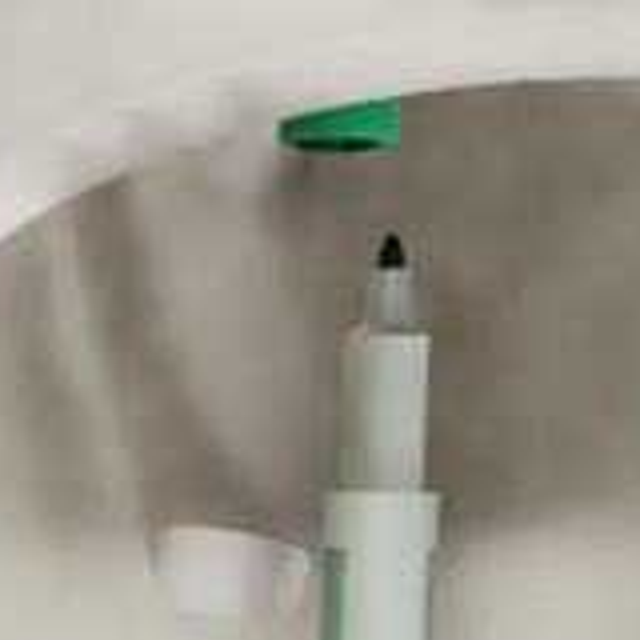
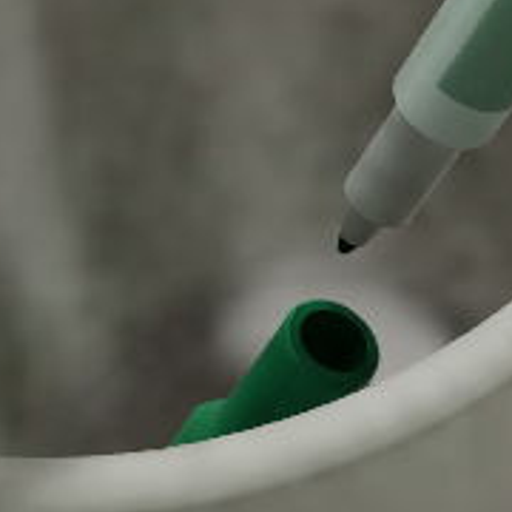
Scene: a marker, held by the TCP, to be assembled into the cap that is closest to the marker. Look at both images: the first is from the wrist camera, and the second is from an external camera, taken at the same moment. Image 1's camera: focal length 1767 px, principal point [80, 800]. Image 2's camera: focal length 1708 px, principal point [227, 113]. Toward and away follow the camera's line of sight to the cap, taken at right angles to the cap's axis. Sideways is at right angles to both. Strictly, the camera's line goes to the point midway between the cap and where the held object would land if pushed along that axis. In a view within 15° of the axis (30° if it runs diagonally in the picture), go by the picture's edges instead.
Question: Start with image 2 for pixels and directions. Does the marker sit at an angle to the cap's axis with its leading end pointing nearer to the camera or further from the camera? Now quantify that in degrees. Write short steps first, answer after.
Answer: Leading end at [341, 251]
30 mm back along its center line: [490, 39]
If it were straight, that would be at [488, 43]
The difference has a component of 4.2 px further from the camera
At about 7.08 px/mm, that's 4.2 / 7.08 = 0.6 mm
Its tail end leans asin(0.6 / 30) = 1° that way, so its leading end points nearer to the camera
So: Nearer, 1 deg
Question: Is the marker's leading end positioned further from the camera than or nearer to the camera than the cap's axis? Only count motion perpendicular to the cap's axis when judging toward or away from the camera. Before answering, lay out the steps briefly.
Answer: Image 2: leading end at [341, 251], cap at [333, 340]
Image 1: leading end at [392, 233], cap at [336, 144]
Let g be the gap along the axis, d the offset away from image 2's camera, and s the offset to the right in image 2
s ≈ -4.4 mm
In image 2 it looks 7.2 mm out along the axis: 0.68 g + 0.73 d + 0.01 s = 7.2
In image 1 it looks 7.0 mm out along the axis: 0.99 g + 0.09 d + 0.12 s = 7.0
Solving: g = 7.3 mm, d = 3.1 mm
So: Further
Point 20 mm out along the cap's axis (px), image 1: [324, 385]
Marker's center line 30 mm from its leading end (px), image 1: [377, 587]
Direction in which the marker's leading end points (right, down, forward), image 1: [0.01, -0.98, -0.21]
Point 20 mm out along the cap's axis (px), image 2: [425, 218]
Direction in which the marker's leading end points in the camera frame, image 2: [-0.37, 0.65, 0.66]
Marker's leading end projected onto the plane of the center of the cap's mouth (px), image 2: [310, 295]
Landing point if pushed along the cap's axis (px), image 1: [397, 141]
